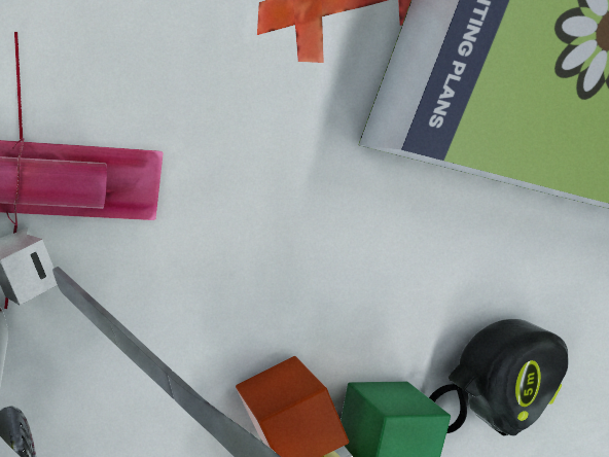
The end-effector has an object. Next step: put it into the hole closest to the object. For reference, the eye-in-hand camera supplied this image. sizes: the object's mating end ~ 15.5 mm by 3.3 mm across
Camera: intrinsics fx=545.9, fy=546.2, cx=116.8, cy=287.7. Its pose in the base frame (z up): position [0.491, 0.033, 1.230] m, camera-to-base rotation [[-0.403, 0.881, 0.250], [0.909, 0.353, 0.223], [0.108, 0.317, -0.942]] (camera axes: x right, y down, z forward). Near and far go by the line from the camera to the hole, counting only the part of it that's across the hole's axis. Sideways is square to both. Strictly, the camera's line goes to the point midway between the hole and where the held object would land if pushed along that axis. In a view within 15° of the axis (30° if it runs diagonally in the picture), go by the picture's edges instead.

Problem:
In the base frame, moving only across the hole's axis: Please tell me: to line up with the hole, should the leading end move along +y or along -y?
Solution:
+y

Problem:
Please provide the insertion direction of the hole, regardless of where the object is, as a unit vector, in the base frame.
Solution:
[0.25, -0.33, -0.91]

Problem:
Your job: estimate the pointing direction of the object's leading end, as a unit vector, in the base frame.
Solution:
[0.09, -0.34, -0.94]

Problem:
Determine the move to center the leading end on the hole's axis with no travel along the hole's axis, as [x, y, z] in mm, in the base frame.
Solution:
[-1.7, 1.0, -0.8]

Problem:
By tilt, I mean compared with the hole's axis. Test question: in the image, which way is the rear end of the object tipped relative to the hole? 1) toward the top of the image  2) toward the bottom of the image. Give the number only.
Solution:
2

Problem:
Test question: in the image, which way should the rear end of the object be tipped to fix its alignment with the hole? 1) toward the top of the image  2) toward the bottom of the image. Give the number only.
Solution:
1

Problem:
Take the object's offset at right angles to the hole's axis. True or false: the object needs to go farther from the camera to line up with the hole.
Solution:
True

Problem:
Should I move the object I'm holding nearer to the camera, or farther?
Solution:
I should move it farther.

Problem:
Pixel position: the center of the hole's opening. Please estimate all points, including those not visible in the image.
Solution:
(38, 265)

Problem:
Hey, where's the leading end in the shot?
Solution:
(57, 277)

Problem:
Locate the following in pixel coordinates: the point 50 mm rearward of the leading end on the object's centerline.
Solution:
(97, 314)

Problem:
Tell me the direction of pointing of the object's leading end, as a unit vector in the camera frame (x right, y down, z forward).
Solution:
[-0.44, -0.34, 0.83]

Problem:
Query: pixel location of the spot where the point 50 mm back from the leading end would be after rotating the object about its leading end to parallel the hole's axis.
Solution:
(103, 297)

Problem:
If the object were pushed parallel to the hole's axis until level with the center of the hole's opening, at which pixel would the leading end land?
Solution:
(35, 268)
